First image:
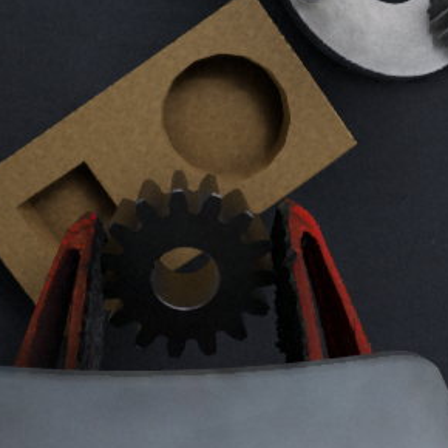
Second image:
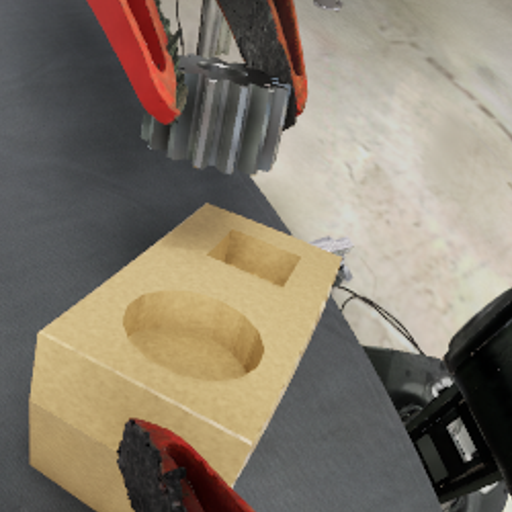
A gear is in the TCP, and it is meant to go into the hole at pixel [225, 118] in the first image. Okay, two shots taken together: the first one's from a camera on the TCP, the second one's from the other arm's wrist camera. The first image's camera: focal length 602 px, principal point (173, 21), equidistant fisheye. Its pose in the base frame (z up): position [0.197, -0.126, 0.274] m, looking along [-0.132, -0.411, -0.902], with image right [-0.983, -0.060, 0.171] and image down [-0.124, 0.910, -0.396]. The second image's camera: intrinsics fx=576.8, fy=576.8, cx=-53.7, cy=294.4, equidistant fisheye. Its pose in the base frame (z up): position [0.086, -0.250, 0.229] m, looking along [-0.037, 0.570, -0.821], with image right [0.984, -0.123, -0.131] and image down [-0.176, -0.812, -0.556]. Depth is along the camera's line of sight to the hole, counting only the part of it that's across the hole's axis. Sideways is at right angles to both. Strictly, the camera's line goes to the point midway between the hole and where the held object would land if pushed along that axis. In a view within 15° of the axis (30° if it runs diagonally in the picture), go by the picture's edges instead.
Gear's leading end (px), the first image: (185, 246)
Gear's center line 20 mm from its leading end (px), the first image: (185, 271)
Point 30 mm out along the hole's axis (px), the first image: (231, 129)
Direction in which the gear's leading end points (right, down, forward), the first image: [0.02, 0.07, 1.00]
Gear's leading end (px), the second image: (208, 148)
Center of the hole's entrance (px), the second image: (194, 331)
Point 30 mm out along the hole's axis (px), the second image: (219, 239)
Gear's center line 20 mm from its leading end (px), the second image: (218, 85)
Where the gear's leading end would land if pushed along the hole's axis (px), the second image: (181, 273)
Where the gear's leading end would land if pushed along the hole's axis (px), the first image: (186, 206)

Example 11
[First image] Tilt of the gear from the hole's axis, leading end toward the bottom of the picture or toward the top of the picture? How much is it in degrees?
Down, 1°

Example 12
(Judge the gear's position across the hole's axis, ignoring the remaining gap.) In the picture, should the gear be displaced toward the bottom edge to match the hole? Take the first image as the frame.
No

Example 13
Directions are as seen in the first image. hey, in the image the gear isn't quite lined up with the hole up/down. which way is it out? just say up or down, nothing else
down
